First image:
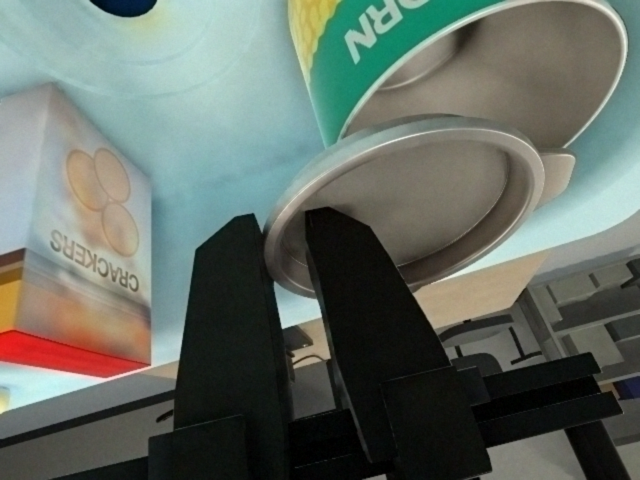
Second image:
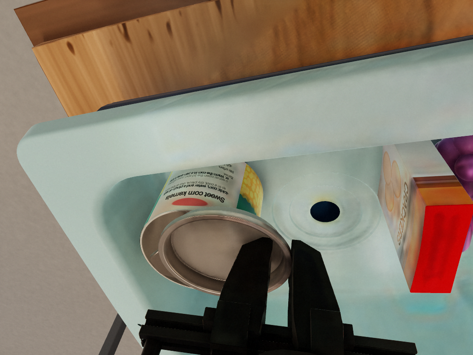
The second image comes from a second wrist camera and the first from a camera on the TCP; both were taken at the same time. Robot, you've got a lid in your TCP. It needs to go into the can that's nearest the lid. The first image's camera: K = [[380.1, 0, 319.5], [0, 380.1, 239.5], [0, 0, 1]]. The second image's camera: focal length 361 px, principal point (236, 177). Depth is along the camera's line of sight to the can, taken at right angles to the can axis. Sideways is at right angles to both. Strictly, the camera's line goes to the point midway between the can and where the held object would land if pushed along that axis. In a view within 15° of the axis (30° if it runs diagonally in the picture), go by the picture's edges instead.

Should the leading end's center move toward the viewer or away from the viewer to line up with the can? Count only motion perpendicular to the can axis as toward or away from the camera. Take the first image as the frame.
Toward

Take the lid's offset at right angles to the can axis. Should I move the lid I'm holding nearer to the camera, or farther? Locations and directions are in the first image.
I should move it nearer.

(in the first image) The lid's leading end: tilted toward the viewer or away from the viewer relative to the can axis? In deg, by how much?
Away, 5°

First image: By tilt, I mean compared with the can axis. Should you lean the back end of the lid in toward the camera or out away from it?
away

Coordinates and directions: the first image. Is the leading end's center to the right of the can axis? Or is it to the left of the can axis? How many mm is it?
Left, 21.4 mm
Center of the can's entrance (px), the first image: (469, 140)
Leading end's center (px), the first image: (390, 208)
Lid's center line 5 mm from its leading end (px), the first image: (396, 225)
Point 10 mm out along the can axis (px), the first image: (489, 176)
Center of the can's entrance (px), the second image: (196, 254)
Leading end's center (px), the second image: (227, 246)
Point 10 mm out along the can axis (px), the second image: (191, 269)
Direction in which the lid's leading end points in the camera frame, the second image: [0.13, -0.65, 0.75]
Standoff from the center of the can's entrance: 4.8 mm
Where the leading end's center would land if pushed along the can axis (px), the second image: (228, 238)
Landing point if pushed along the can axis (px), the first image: (384, 192)
